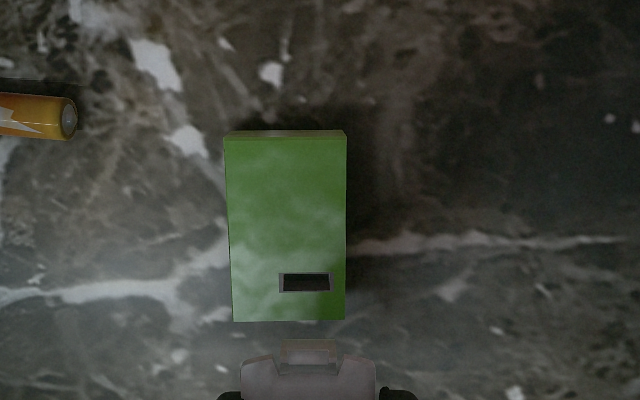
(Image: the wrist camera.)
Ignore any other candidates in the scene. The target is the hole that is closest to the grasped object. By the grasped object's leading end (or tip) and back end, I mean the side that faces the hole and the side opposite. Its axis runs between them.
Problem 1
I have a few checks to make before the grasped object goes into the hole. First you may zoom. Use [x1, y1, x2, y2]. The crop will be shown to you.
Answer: [260, 230, 410, 380]
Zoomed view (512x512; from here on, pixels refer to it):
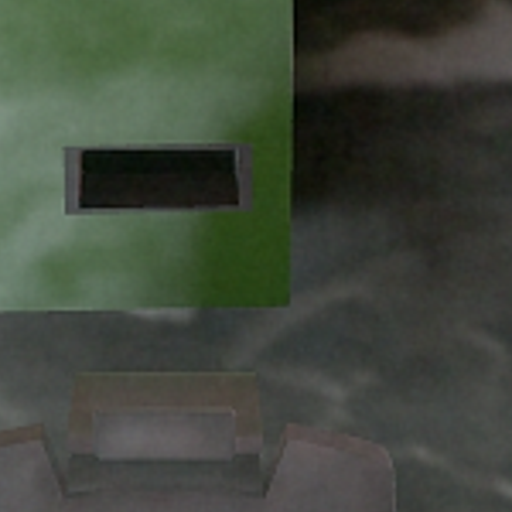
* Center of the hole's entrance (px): (158, 178)
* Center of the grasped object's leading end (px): (165, 381)
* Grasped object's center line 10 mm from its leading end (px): (164, 476)
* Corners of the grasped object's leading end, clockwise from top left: (76, 365), (255, 365), (254, 396), (76, 396)
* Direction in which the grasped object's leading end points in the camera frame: [-0.02, -0.23, 0.97]

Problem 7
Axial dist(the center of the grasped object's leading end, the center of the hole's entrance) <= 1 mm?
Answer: No
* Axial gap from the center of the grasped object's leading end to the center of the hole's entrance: 23.0 mm
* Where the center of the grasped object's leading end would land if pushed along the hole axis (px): (163, 215)
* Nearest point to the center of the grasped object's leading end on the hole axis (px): (160, 337)

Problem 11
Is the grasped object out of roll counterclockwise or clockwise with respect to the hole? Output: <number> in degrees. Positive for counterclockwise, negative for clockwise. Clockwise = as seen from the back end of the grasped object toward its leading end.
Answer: -1

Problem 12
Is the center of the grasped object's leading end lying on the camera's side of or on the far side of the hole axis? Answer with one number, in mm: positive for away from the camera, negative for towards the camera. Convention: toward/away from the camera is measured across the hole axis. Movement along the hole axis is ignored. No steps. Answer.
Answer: 2.8

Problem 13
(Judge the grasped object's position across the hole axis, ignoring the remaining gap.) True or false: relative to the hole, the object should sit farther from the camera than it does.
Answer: False
